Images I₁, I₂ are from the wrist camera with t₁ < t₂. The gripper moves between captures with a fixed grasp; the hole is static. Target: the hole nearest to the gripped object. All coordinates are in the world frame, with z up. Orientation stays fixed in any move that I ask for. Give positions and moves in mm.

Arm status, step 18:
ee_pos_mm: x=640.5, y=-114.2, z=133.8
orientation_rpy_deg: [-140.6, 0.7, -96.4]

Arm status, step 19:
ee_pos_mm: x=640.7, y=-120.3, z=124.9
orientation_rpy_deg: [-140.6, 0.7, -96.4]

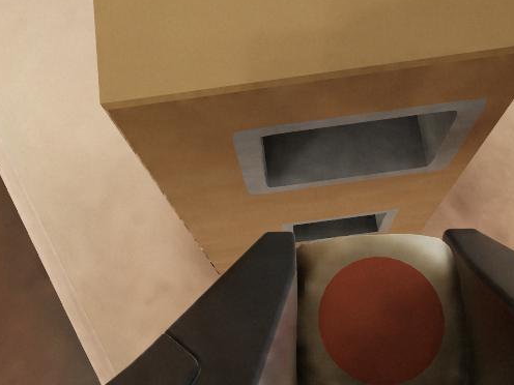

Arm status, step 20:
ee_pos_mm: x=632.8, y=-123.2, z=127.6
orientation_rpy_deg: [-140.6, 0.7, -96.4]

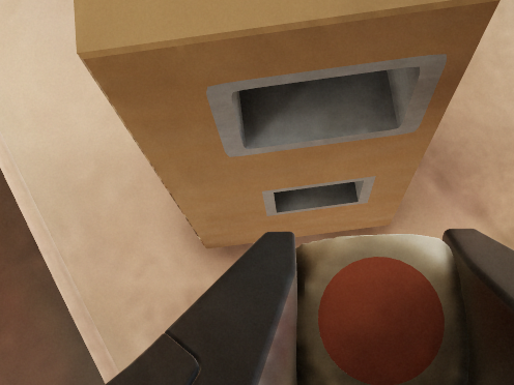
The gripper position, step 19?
x=640.7, y=-120.3, z=124.9

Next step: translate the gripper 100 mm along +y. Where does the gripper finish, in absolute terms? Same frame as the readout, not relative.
x=632.8, y=-23.2, z=127.6
